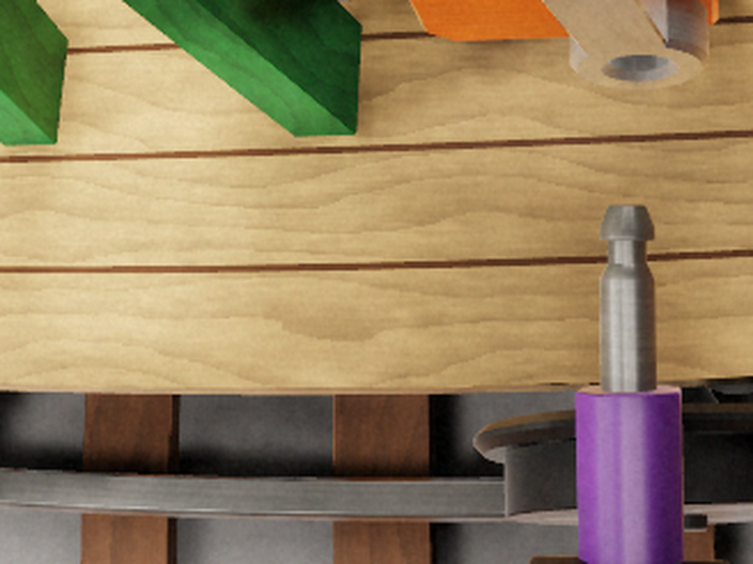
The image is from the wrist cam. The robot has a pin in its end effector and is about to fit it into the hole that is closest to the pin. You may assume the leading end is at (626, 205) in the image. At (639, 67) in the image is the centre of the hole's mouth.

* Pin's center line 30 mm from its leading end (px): (630, 484)
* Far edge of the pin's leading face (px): (627, 205)
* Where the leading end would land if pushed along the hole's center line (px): (624, 79)

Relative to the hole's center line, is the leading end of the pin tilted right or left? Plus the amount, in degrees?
Right, 1°

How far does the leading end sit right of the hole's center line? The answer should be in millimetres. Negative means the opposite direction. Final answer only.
-1.7

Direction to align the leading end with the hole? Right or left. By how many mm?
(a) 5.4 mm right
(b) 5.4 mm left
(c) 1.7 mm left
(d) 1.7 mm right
d

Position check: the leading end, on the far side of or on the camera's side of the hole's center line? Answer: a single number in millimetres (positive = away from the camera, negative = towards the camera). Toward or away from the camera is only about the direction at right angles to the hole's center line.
3.5

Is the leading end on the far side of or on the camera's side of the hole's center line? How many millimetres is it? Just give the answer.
Far side, 3.5 mm

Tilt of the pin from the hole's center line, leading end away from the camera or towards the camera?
Towards

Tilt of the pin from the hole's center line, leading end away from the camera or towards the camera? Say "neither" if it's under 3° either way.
Towards
